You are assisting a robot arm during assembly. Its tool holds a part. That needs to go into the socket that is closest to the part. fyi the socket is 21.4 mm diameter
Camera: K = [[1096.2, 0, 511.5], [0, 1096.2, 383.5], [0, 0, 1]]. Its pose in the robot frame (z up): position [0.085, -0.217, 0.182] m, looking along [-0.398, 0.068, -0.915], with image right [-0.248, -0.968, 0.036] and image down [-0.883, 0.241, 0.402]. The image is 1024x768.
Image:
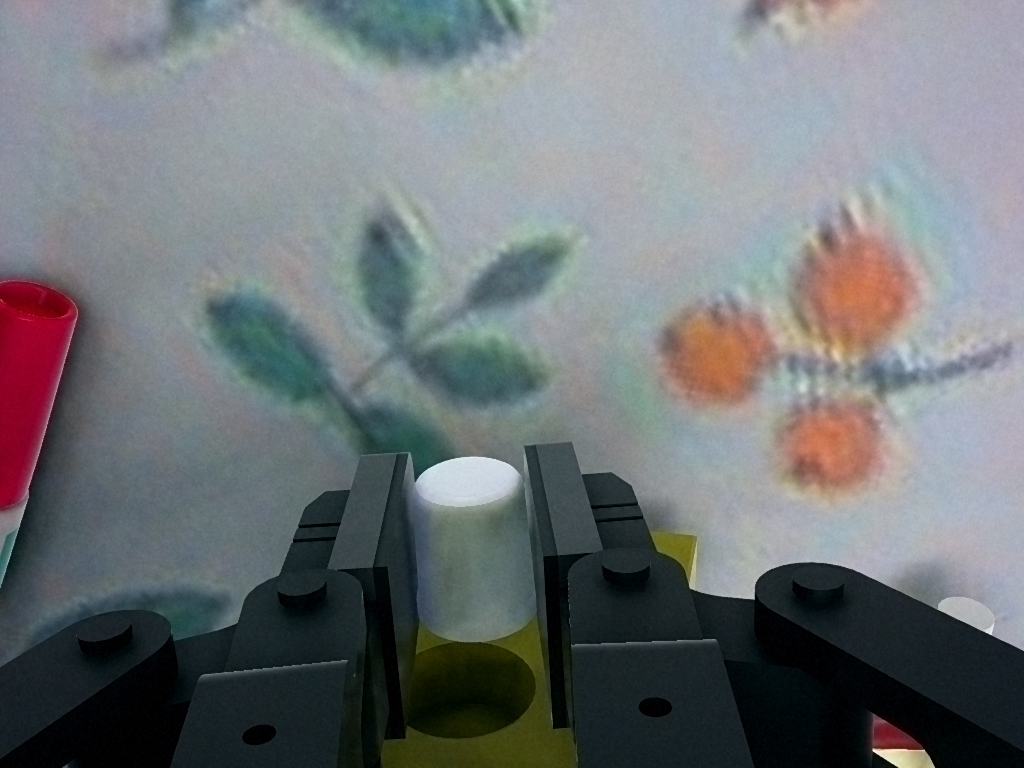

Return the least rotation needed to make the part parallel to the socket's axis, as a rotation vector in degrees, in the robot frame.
[0, -1, -2]

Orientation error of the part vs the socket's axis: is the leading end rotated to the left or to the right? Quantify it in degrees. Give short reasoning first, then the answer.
Leading end at [478, 606]
20 mm back along its center line: [467, 477]
If it were straight, that would be at [472, 477]
The difference has a component of 4.8 px to the left
At about 7.71 px/mm, that's 4.8 / 7.71 = 0.6 mm
Its tail end leans asin(0.6 / 20) = 2° that way, so its leading end points to the right
Final answer: 2° right

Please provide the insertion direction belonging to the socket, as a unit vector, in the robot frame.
[-0.98, 0.22, 0.00]

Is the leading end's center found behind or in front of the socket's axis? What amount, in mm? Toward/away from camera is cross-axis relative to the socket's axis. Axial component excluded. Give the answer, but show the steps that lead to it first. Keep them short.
Leading end at [478, 606], socket at [462, 687]
Gap along the axis ≈ 16.1 mm
Pushed straight in, it lands at [482, 700]
Its miss has a component of 14.5 px toward the viewer
Scale that way ≈ 4.58 px/mm
Offset = 14.5 / 4.58 = 3.2 mm
Final answer: 3.2 mm in front

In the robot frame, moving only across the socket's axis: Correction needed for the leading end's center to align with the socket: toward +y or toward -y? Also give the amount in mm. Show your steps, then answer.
Move to the right ≈ -2.9 mm, along [-0.22, -0.97, -0.03]
Move away from the viewer ≈ 3.2 mm, along [0.01, 0.03, -1.00]
y: -2.9 × -0.97 + 3.2 × 0.03 = 2.9 mm
Final answer: 2.9 mm +y

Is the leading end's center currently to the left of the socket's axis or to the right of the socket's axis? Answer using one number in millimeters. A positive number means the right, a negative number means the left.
2.9

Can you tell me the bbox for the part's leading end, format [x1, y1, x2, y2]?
[418, 573, 538, 643]

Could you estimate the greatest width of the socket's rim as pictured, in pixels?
147

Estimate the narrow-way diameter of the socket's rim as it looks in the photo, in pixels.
96

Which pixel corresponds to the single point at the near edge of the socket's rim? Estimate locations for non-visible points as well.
[464, 738]

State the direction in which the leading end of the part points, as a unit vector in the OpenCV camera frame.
[0.06, 0.92, 0.39]
